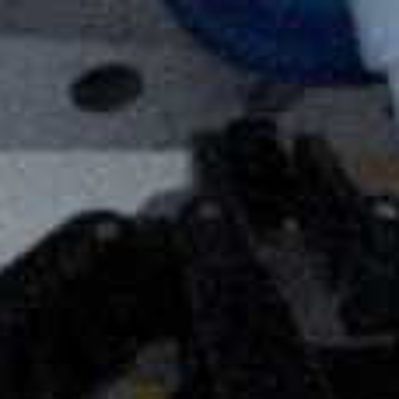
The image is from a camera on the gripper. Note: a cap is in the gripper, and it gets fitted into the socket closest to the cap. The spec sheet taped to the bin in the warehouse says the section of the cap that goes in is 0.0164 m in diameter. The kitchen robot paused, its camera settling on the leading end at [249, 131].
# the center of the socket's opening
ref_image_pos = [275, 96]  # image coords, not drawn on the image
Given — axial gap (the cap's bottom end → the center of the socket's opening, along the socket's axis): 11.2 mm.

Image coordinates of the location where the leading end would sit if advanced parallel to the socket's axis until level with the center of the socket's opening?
[236, 97]
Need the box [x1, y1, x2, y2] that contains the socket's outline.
[244, 74, 306, 117]
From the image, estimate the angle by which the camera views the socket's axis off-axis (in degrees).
56°
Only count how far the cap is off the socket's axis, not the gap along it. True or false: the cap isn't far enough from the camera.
True
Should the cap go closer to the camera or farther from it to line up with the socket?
Farther
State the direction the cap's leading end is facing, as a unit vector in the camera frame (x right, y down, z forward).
[-0.04, -0.81, 0.59]
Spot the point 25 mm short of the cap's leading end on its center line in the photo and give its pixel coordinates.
[259, 225]
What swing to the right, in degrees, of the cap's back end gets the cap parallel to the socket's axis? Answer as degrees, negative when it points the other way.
13
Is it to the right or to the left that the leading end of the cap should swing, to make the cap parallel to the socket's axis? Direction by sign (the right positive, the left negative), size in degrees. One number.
-13
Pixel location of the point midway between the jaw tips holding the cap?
[253, 164]
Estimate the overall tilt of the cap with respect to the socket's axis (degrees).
13°
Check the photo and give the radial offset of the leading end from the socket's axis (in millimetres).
11 mm
